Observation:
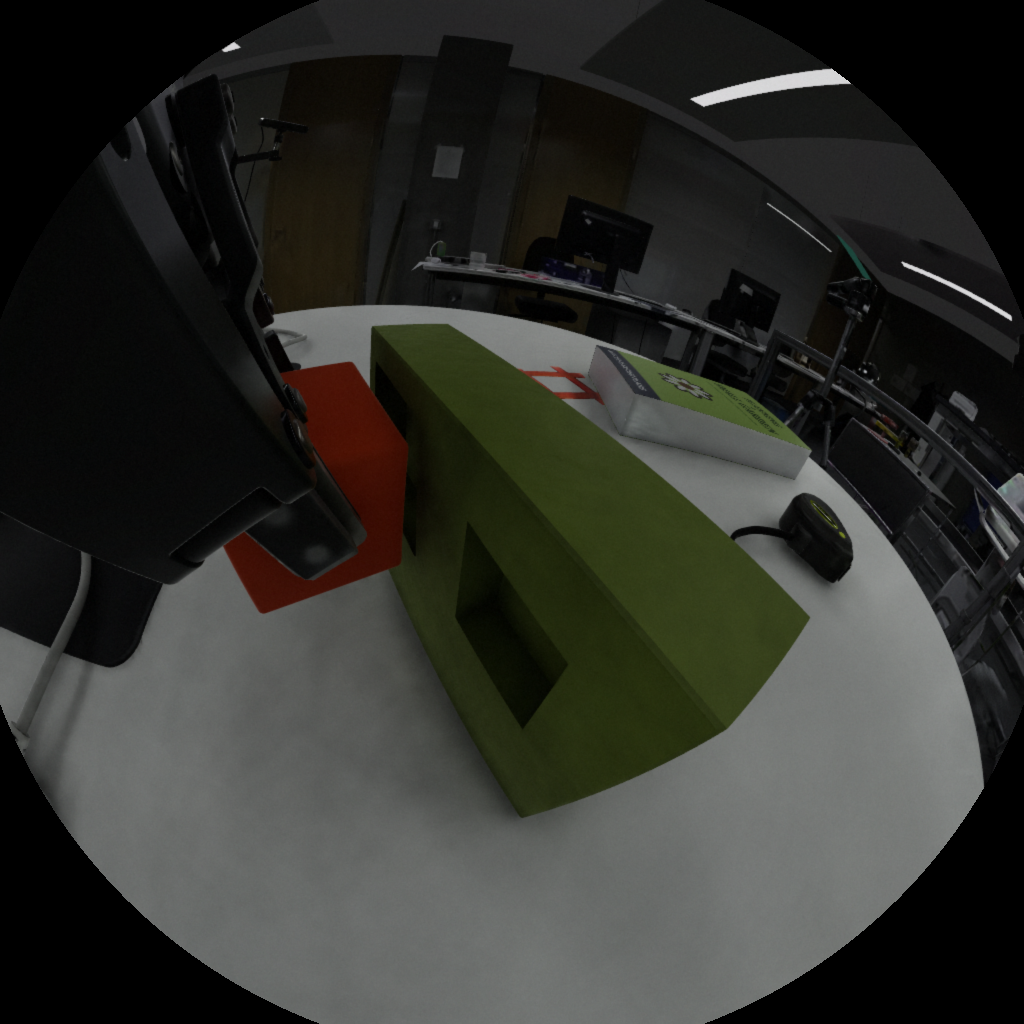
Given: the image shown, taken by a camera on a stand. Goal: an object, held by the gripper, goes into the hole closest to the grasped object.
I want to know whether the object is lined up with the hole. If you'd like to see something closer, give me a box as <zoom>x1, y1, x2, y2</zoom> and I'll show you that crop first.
<zoom>220, 280, 580, 640</zoom>
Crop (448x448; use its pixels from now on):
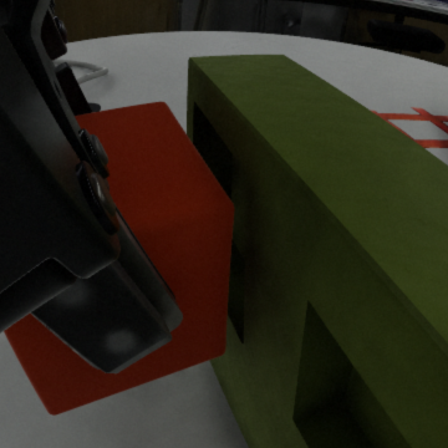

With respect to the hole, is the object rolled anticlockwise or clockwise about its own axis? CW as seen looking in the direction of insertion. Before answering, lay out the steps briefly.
Across its leading end, its midline runs from [193, 291] to [195, 141]
Matched to the hole, that would run from [196, 298] to [191, 136]
So it's rolled about 7° clockwise
Answer: Clockwise

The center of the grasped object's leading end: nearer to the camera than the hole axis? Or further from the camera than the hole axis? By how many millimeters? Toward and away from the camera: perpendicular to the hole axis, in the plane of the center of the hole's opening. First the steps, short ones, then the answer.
Leading end at [192, 226], hole at [214, 217]
Gap along the axis ≈ 7.5 mm
Pushed straight in, it lands at [220, 221]
Its miss has a component of 5.4 px nearer to the camera
Scale that way ≈ 0.87 px/mm
Offset = 5.4 / 0.87 = 6.2 mm
Answer: 6.2 mm nearer

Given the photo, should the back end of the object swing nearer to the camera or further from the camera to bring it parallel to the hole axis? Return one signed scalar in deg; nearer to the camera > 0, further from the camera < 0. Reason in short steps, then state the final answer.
If it were straight, the object would be seen about 79° from end-on
It's seen about 75° from end-on
Its back end leans 79 - 75 = 4° nearer to the camera, so its leading end points further from the camera
Answer: -4

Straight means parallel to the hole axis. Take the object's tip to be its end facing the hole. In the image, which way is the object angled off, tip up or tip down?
Tip up
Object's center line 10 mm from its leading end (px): [156, 235]
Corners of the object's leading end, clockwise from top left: [166, 98], [238, 204], [228, 356], [166, 239]
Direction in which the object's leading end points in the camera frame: [0.79, -0.28, 0.55]
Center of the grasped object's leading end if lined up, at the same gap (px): [188, 222]
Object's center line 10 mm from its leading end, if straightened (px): [155, 233]
